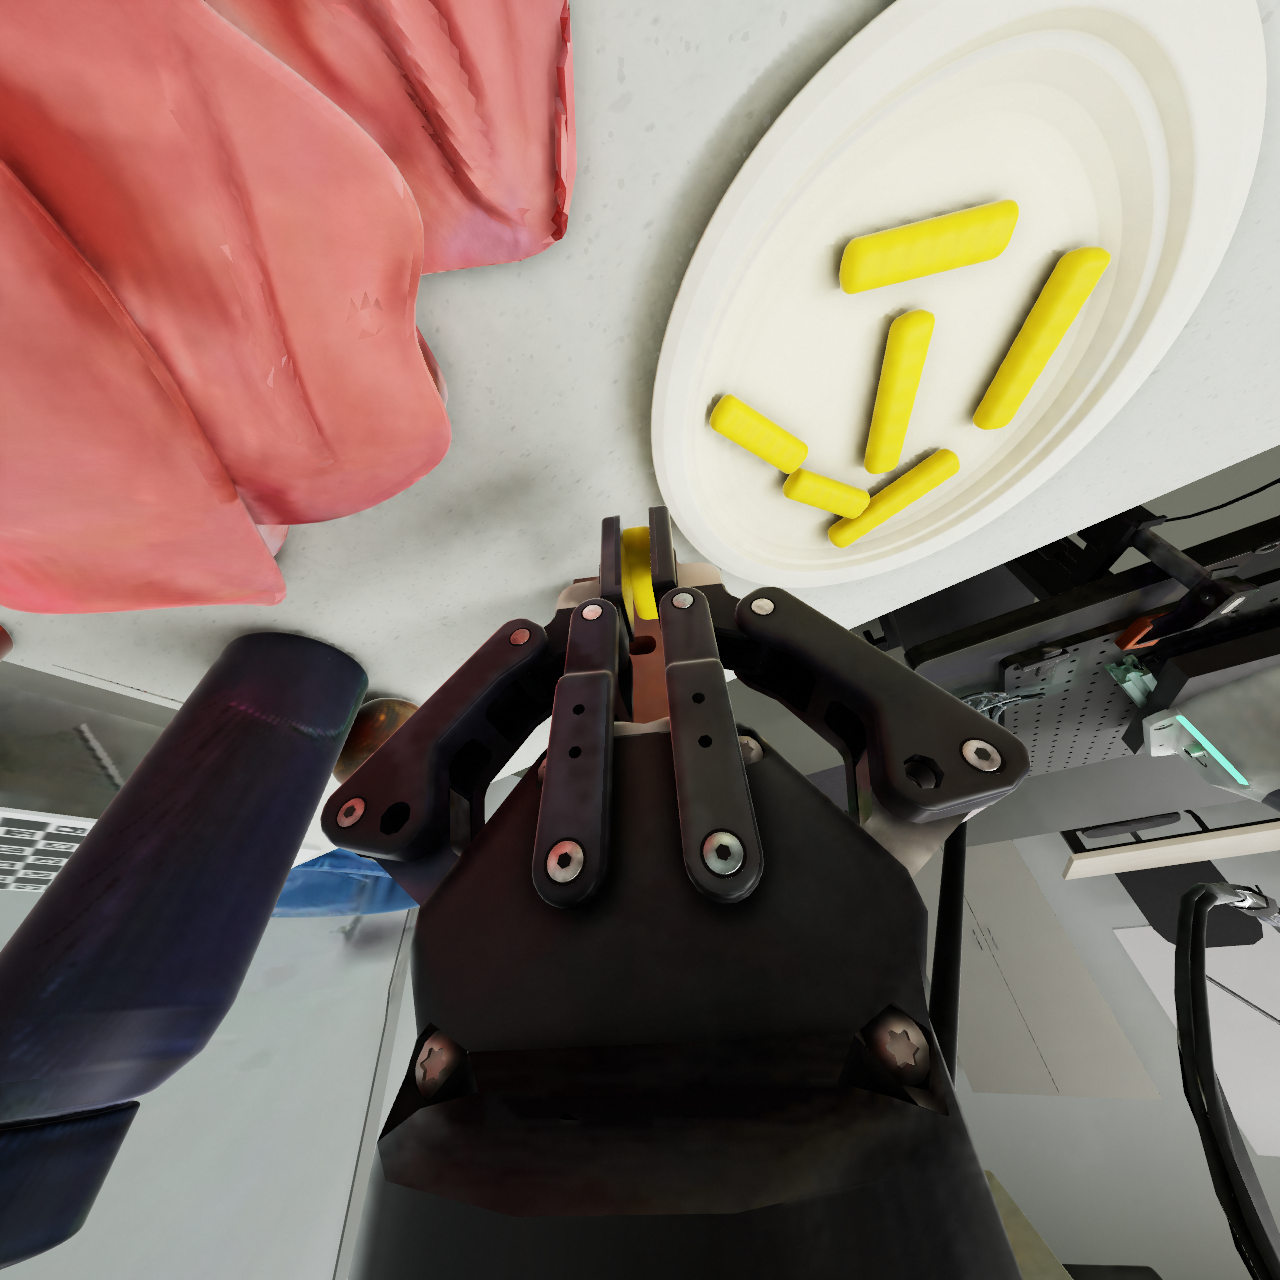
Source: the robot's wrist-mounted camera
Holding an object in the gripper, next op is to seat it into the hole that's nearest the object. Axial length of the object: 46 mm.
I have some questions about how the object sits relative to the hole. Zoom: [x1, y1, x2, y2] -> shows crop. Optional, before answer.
[530, 460, 740, 670]
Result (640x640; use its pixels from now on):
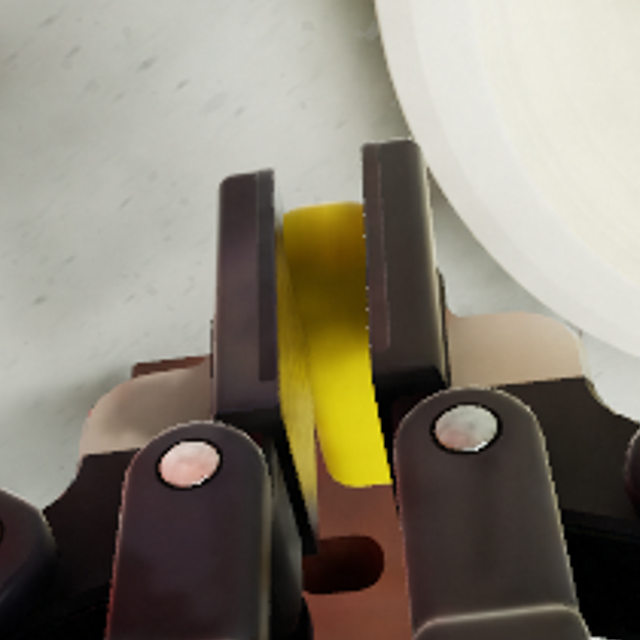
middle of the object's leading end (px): (374, 464)
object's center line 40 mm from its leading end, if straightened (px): (329, 223)
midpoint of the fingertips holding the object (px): (328, 235)
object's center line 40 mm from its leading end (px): (330, 261)
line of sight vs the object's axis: 34°
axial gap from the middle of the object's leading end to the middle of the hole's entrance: 17.4 mm
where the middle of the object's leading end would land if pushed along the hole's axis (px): (388, 544)
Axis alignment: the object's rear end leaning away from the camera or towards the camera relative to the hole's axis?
towards
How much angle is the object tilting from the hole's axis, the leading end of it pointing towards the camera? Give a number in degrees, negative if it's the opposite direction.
-9
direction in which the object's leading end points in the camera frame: [0.14, 0.50, 0.86]
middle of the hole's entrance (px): (338, 564)
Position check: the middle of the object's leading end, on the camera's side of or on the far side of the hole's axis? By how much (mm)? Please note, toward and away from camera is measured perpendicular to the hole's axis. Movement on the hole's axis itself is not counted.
far side, 1.7 mm
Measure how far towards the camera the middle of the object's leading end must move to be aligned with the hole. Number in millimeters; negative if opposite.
1.7
